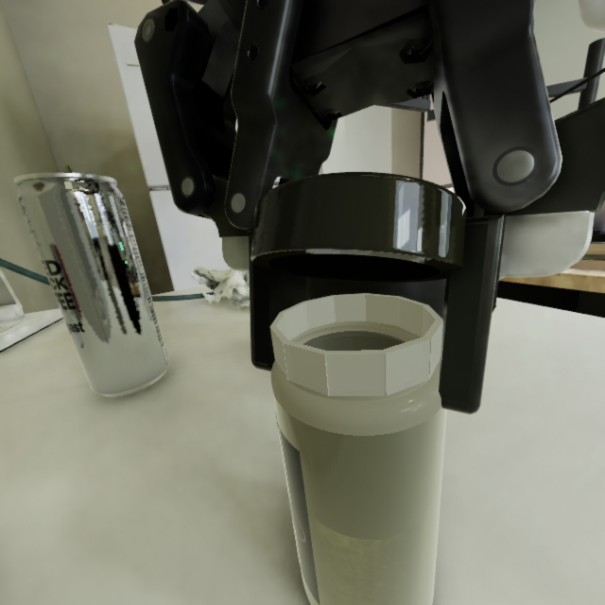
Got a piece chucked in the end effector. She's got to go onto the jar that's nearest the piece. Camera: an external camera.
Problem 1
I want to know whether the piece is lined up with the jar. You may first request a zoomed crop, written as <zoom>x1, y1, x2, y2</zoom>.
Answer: <zoom>160, 140, 480, 460</zoom>
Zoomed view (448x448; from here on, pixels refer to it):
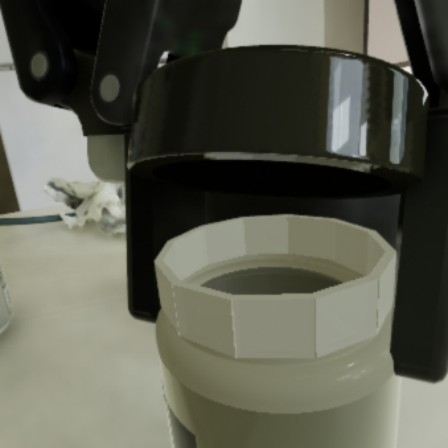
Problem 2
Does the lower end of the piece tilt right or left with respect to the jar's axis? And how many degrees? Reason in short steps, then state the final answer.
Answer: Lower end at (264,183)
10 mm back along its center line: (269,122)
If it were straight, that would be at (261,120)
The difference has a component of 8.1 px right
At about 6.36 px/mm, that's 8.1 / 6.36 = 1.3 mm
Its tail end leans asin(1.3 / 10) = 7° that way, so its lower end points left
=> Left, 7 degrees
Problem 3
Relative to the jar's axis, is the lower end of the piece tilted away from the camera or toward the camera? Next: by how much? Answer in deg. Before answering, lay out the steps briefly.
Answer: If it were straight, the piece would be seen about 79° from end-on
It's seen about 98° from end-on
Its tail end leans 98 - 79 = 19° away from the camera, so its lower end points toward the camera
=> Toward, 19 degrees
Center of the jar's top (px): (267,245)
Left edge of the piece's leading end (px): (136,176)
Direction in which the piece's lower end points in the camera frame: [-0.08, 1.00, -0.01]
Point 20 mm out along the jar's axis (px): (261,125)
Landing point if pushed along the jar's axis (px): (267,244)
